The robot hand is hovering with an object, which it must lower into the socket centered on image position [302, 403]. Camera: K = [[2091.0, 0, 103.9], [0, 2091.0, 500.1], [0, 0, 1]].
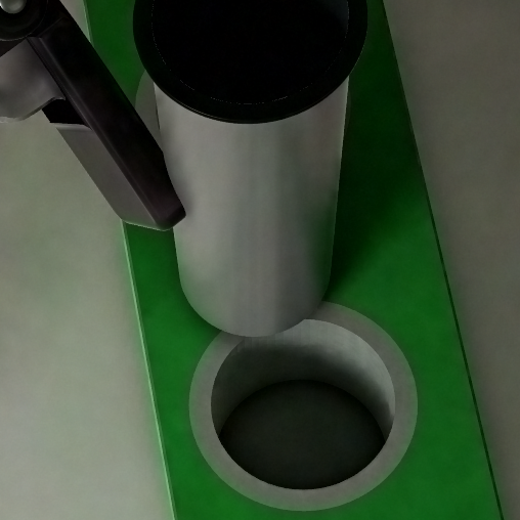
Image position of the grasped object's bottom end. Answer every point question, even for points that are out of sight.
(254, 268)

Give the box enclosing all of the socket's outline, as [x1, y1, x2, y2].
[211, 319, 395, 489]

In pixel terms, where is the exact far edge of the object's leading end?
(255, 200)

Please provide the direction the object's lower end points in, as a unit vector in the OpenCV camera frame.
[0.08, 0.32, 0.94]

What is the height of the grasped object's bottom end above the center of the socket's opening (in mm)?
1.5

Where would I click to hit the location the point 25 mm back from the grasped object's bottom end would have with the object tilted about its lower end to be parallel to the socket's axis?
(253, 203)

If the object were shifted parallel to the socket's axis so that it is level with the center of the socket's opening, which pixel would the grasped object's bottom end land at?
(254, 272)

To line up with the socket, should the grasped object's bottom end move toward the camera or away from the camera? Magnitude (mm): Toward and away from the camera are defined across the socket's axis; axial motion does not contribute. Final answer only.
24.9 mm toward

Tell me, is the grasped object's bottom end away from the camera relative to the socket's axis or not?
Yes
